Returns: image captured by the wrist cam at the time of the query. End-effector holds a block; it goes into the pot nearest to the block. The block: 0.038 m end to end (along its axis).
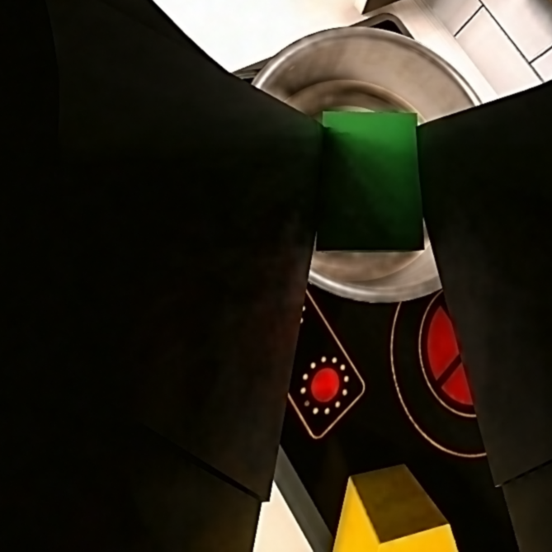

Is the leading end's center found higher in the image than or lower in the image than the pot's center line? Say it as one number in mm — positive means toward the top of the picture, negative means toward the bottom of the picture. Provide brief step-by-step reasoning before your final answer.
Leading end at (365, 199), pot at (385, 144)
Gap along the axis ≈ 10.1 mm
Pushed straight in, it lands at (357, 204)
Its miss has a component of 62.2 px toward the bottom of the picture
Scale that way ≈ 2.38 px/mm
Offset = 62.2 / 2.38 = 26.1 mm
Answer: -26.1
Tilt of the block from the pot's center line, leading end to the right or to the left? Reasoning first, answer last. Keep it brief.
Leading end at (365, 199)
30 mm back along its center line: (369, 182)
If it were straight, that would be at (395, 181)
The difference has a component of 25.1 px to the left
At about 3.34 px/mm, that's 25.1 / 3.34 = 7.5 mm
Its tail end leans asin(7.5 / 30) = 14° that way, so its leading end points to the right
Answer: Right
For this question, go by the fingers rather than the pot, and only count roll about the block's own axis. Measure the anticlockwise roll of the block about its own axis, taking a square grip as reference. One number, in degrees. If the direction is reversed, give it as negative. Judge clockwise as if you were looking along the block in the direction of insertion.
-1
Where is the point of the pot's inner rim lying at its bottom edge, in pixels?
(387, 293)
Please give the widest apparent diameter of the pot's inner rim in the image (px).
274 px
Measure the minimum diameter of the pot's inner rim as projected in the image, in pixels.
246 px
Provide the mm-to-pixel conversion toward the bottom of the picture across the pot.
2.2
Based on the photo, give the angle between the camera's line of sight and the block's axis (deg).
9 degrees
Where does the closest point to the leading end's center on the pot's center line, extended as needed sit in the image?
(394, 136)
